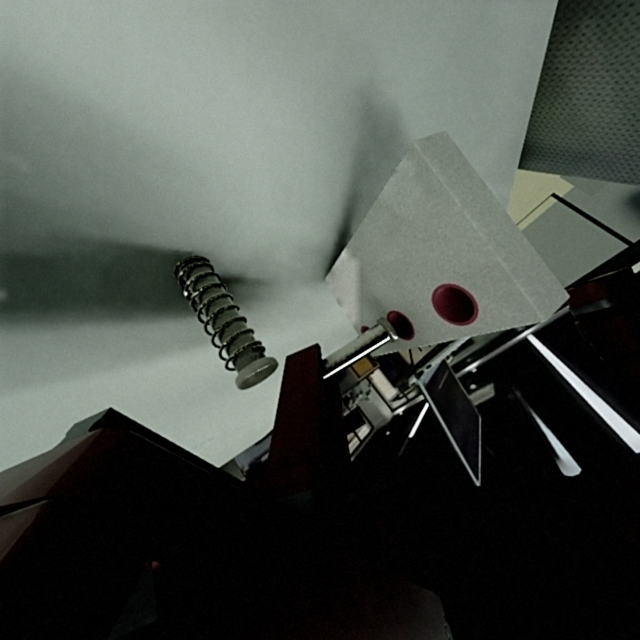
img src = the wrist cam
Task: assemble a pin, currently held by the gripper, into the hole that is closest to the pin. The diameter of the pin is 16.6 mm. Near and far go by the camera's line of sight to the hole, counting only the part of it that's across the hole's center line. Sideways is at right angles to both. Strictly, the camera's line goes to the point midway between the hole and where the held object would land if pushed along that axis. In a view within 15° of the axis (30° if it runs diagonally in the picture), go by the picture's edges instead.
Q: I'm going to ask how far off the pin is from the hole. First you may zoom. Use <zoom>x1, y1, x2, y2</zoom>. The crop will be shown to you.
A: <zoom>300, 270, 440, 410</zoom>
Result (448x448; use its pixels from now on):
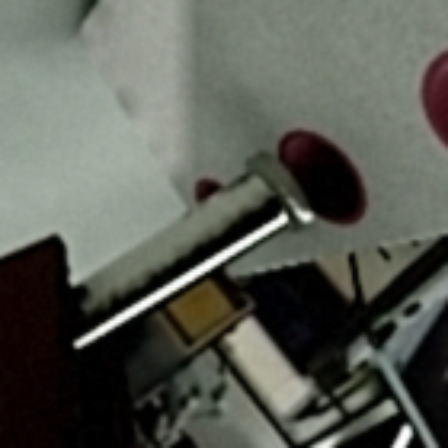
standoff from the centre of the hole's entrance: 8.0 mm
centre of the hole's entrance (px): (319, 178)
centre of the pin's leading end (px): (286, 186)
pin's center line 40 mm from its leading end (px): (101, 306)
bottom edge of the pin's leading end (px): (314, 224)

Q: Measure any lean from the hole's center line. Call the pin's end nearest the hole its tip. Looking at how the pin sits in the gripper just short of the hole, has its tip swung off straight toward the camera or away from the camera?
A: Its tip has swung 19° toward the camera.

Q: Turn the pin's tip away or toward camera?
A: away

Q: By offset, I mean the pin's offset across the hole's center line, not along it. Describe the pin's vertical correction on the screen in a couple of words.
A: Move it down
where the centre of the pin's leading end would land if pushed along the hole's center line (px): (317, 164)

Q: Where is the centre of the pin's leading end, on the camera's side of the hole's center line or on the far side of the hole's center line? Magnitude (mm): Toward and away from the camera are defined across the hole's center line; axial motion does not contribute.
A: camera's side, 2.1 mm

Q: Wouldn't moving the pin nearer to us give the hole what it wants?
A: No
